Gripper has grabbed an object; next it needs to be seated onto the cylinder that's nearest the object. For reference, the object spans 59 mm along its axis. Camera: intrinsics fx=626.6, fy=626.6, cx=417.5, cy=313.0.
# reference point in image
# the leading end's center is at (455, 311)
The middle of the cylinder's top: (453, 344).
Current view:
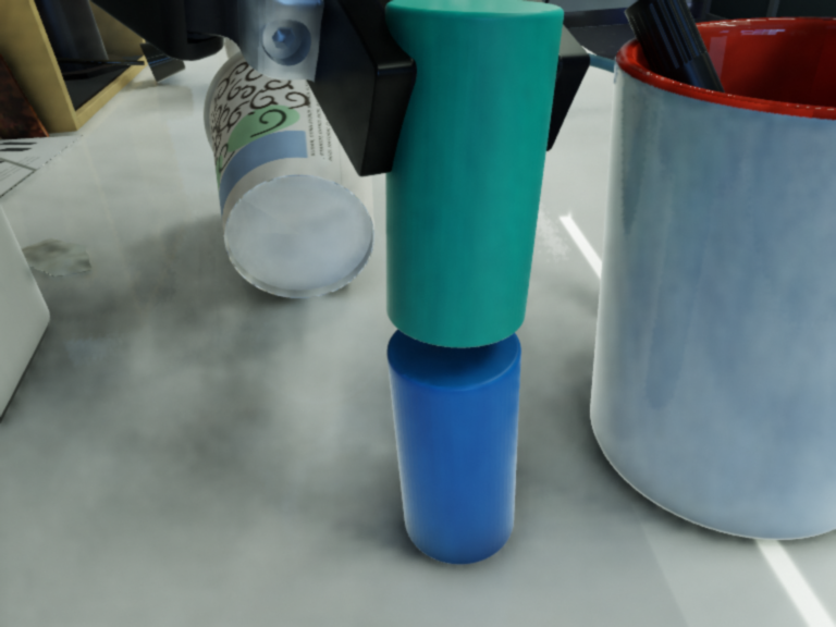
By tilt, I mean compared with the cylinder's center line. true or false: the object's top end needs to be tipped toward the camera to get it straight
true
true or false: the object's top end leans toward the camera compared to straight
false
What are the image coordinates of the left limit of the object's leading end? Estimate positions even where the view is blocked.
(386, 308)
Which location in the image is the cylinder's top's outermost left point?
(386, 346)
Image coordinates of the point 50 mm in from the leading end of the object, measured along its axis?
(470, 60)
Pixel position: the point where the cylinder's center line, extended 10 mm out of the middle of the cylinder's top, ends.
(452, 306)
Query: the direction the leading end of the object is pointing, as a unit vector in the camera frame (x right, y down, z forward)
[-0.02, 0.86, 0.51]
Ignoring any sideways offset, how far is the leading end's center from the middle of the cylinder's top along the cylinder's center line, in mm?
8 mm
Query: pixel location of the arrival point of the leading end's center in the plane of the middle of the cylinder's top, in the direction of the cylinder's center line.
(455, 342)
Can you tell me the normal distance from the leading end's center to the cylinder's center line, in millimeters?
1 mm
